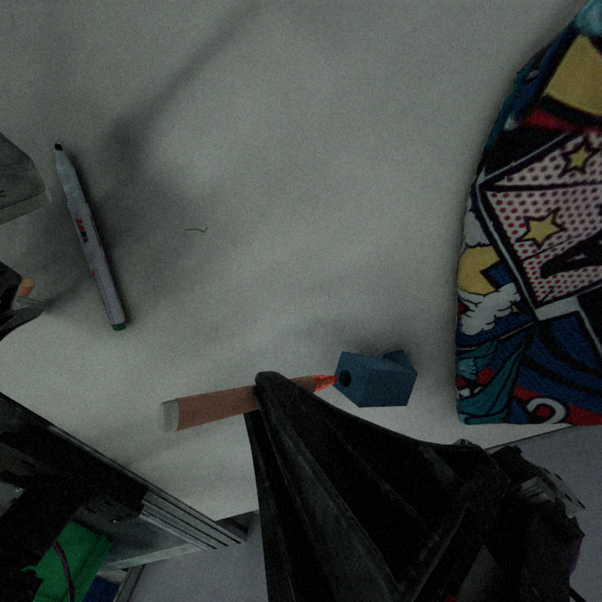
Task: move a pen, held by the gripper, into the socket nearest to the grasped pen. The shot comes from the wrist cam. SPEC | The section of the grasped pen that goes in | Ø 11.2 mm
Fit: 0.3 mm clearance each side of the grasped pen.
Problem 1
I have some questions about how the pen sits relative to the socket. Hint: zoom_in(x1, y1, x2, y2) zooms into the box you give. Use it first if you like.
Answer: zoom_in(270, 320, 370, 420)
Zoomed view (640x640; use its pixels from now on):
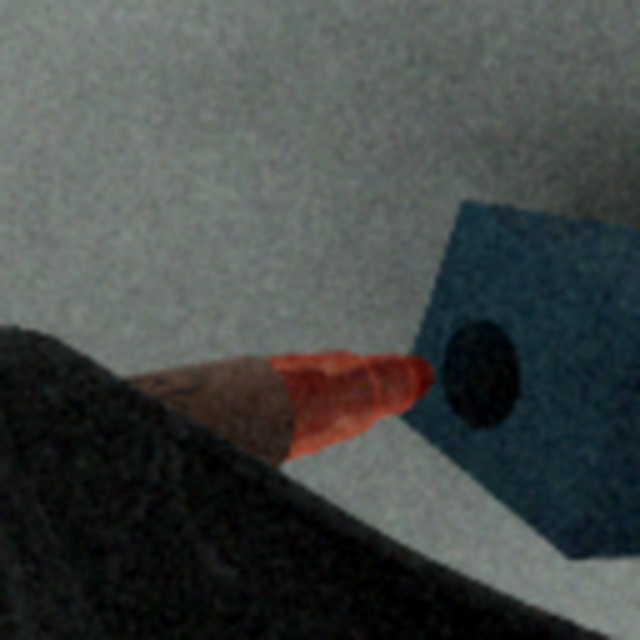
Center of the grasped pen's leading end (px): (430, 373)
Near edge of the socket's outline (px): (520, 376)
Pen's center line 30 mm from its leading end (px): (230, 417)
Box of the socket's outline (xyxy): [442, 318, 520, 430]
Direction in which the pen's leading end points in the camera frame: [0.74, 0.10, 0.66]
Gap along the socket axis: 7.9 mm
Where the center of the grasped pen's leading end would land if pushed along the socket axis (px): (481, 376)
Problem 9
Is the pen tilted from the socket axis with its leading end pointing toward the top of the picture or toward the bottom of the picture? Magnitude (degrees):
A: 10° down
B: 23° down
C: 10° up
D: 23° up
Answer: C
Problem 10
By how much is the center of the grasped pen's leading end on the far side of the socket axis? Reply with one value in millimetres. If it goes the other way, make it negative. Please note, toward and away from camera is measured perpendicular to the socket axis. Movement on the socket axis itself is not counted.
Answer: -0.1
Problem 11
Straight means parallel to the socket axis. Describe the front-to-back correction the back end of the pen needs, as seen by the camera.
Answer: Leaning away from the camera
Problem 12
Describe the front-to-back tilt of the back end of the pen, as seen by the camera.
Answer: Leaning toward the camera
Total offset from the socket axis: 0.3 mm
